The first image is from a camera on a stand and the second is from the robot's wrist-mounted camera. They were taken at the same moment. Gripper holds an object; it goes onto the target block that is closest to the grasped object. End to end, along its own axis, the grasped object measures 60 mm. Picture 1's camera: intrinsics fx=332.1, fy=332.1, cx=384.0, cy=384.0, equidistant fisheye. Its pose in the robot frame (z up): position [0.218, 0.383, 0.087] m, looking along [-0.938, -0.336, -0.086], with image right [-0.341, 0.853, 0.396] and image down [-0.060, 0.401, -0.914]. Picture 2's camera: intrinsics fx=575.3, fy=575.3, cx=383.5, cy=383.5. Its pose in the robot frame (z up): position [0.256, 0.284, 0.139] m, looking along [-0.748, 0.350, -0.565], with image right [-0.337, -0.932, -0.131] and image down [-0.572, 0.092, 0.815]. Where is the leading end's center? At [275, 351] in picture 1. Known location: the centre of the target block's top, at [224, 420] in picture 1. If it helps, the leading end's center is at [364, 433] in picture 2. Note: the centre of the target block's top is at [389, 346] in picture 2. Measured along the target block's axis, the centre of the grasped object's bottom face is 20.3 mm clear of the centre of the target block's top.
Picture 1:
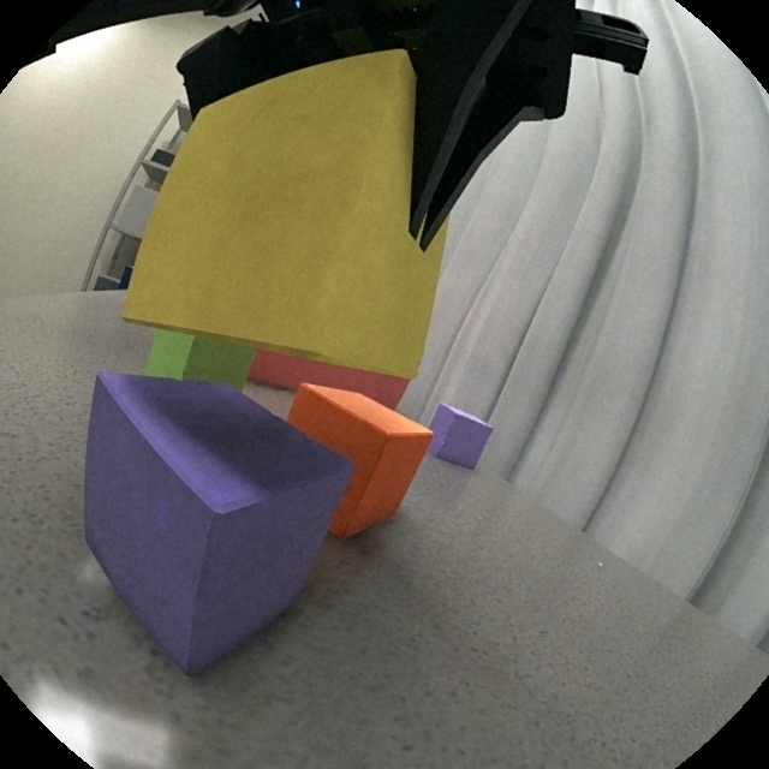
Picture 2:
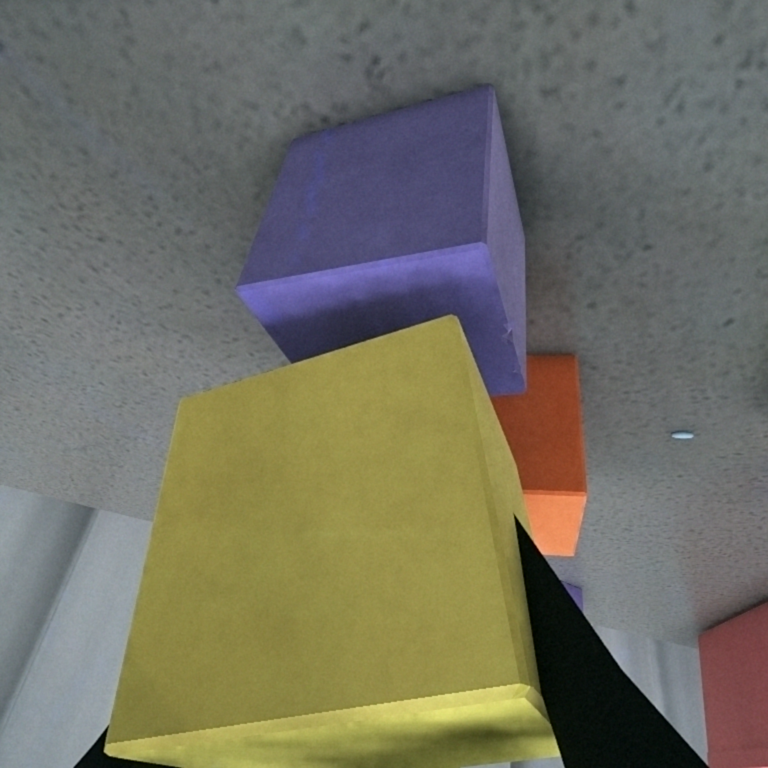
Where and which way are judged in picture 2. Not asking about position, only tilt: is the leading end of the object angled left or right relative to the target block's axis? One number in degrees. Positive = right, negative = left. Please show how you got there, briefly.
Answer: Leading end at [364, 433]
50 mm back along its center line: [374, 685]
If it were straight, that would be at [319, 688]
The difference has a component of 53.1 px right
At about 6.03 px/mm, that's 53.1 / 6.03 = 8.8 mm
Its rear end leans asin(8.8 / 50) = 10° that way, so its leading end points left
Answer: -10
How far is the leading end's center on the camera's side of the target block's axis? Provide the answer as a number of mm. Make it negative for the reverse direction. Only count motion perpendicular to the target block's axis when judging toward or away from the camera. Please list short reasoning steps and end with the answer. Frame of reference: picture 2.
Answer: Picture 2: leading end at [364, 433], target block at [389, 346]
Picture 1: leading end at [275, 351], target block at [224, 420]
Let g be the gap along the axis, d the offset away from picture 2's camera, and s the offset to the right in picture 2
s ≈ -2.2 mm
In picture 2 it looks 19.6 mm out along the axis: 0.79 g + 0.62 d + 0.01 s = 19.6
In picture 1 it looks 6.2 mm across the axis (right is positive): 0.94 d - 0.35 s = 6.2
Solving: g = 20.3 mm, d = 5.8 mm
Answer: -5.8
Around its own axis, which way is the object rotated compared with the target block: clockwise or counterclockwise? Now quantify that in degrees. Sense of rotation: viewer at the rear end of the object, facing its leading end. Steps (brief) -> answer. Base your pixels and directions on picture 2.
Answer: Across its leading end, its midline runs from [251, 463] to [490, 398]
Matched to the target block, that would run from [249, 462] to [491, 400]
So it's rolled about 1° counterclockwise
Answer: Counterclockwise, 1°
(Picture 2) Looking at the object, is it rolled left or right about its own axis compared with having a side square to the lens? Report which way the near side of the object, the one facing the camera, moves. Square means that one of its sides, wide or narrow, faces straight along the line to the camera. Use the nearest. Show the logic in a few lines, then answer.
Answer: Across its leading end, its midline runs from [251, 463] to [490, 398]
Square to the camera, that would run from [233, 438] to [492, 427]
So it's rolled about 21° left
Answer: Left
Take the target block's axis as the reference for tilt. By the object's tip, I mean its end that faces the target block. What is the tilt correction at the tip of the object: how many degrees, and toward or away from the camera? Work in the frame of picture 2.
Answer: 6° toward the camera
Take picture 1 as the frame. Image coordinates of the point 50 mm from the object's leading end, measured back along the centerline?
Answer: [325, 166]
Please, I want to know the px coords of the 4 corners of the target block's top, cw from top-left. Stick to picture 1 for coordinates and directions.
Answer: [95, 369], [228, 382], [359, 463], [219, 512]
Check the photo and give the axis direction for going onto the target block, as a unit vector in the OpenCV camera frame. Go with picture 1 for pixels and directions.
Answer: [-0.40, 0.91, 0.09]
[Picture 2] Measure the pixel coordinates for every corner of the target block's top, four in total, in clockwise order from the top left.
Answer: [230, 289], [486, 243], [527, 395], [325, 412]
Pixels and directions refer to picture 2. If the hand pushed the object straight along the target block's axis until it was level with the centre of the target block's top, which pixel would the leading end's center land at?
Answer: [377, 359]
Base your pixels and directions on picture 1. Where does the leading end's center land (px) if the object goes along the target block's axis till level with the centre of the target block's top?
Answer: [247, 428]
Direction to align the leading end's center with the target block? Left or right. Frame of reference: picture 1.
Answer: Left
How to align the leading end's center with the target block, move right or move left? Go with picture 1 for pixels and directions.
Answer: Left
